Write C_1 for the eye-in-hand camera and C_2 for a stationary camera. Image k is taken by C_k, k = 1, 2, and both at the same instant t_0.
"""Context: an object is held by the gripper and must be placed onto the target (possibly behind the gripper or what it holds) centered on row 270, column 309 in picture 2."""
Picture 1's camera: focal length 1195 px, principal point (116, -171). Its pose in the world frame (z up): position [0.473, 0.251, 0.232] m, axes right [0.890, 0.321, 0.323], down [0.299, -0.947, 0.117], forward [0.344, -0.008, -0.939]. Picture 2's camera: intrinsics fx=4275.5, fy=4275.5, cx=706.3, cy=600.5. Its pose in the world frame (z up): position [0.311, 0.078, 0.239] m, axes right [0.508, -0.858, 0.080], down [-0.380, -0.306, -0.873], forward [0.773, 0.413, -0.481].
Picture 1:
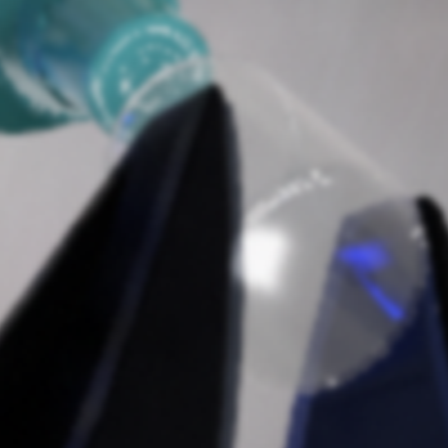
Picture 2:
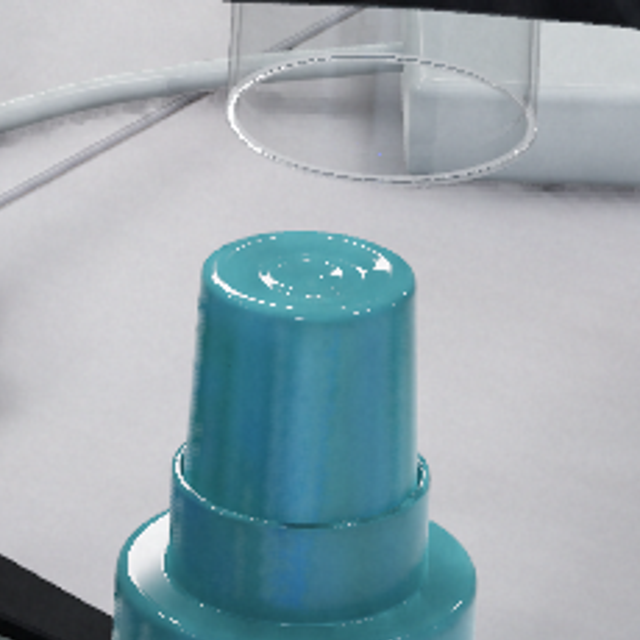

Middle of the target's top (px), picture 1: (152, 81)
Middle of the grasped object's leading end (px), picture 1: (203, 156)
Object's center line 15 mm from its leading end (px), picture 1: (268, 224)
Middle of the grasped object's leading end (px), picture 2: (381, 120)
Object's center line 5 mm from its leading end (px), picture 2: (385, 50)
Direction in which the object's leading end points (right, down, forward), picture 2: [-0.09, 0.86, 0.50]
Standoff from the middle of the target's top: 11.0 mm
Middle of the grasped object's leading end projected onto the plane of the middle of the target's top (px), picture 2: (374, 272)
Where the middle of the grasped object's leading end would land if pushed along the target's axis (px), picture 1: (163, 118)

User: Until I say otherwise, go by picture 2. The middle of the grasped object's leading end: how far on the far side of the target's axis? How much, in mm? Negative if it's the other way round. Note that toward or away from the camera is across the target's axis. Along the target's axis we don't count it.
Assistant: 0.2
